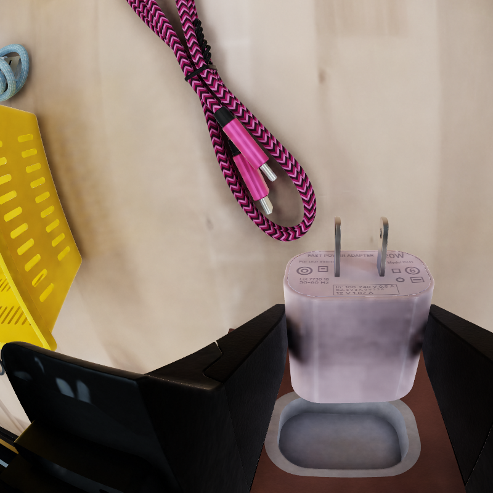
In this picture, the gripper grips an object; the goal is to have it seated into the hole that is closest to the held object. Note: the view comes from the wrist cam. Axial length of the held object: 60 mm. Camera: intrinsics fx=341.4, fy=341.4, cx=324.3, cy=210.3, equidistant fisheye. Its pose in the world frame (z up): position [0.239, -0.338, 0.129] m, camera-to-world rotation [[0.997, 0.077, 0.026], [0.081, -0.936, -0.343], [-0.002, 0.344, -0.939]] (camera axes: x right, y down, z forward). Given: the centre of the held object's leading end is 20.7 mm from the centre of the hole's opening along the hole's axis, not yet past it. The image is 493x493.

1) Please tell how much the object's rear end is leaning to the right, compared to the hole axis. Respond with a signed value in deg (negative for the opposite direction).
-5
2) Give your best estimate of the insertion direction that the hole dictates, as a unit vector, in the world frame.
[0.00, -1.00, 0.00]
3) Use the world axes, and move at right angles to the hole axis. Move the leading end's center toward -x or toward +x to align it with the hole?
-x
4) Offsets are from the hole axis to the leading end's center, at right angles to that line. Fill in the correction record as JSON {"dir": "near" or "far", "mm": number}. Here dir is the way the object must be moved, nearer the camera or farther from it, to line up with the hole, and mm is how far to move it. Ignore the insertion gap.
{"dir": "near", "mm": 12}
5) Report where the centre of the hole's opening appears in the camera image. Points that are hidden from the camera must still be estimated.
(343, 431)
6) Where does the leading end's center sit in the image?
(352, 373)
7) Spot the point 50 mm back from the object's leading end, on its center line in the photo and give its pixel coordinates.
(359, 249)
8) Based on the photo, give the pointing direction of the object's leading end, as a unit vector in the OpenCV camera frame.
[0.00, 0.94, 0.34]
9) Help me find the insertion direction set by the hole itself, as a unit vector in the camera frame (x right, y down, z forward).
[-0.08, 0.94, 0.34]
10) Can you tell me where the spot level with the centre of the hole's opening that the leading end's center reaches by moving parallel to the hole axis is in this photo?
(345, 407)
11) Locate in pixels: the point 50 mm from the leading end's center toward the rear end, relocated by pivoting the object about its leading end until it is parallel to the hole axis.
(374, 250)
